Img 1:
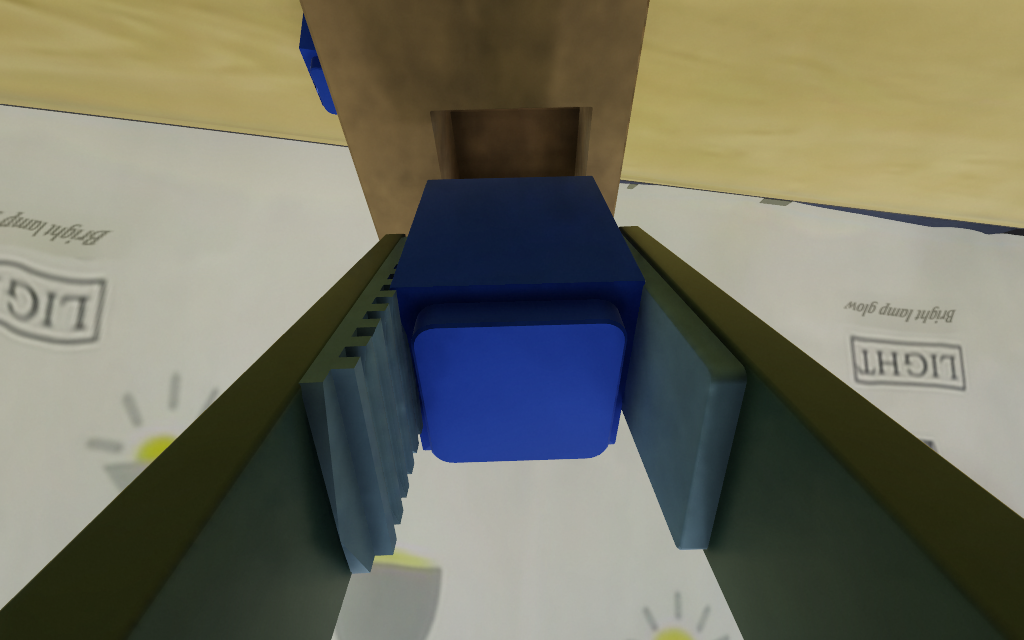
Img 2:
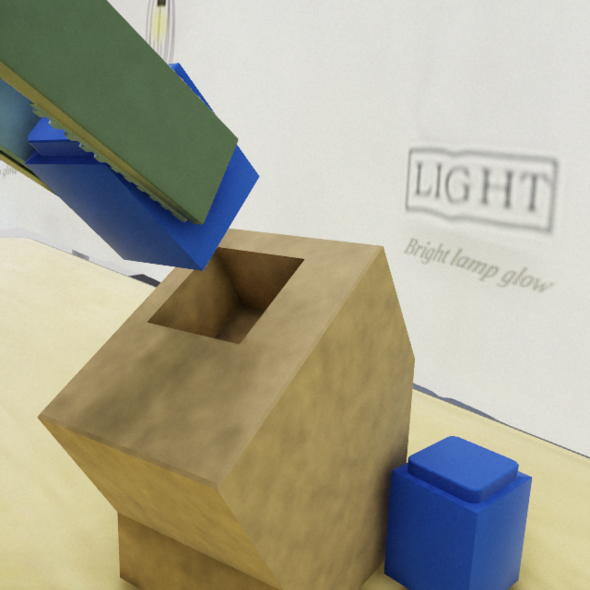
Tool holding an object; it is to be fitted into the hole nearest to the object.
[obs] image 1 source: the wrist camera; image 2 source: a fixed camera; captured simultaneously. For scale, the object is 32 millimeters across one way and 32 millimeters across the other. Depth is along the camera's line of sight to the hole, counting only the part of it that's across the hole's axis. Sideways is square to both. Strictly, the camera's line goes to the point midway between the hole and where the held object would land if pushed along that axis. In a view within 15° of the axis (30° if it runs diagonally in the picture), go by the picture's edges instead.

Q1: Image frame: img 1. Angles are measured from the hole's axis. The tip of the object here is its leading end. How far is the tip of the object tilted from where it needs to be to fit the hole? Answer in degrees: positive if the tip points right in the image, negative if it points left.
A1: -3°
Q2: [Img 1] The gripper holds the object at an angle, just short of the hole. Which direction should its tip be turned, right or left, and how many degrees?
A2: Right, 3 degrees
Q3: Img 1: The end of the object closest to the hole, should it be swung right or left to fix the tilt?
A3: It should be swung right.
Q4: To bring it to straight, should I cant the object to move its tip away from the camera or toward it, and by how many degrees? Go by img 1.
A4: Tip toward the camera, 13°
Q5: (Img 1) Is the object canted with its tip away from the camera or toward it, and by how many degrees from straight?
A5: Tip away from the camera, 13°
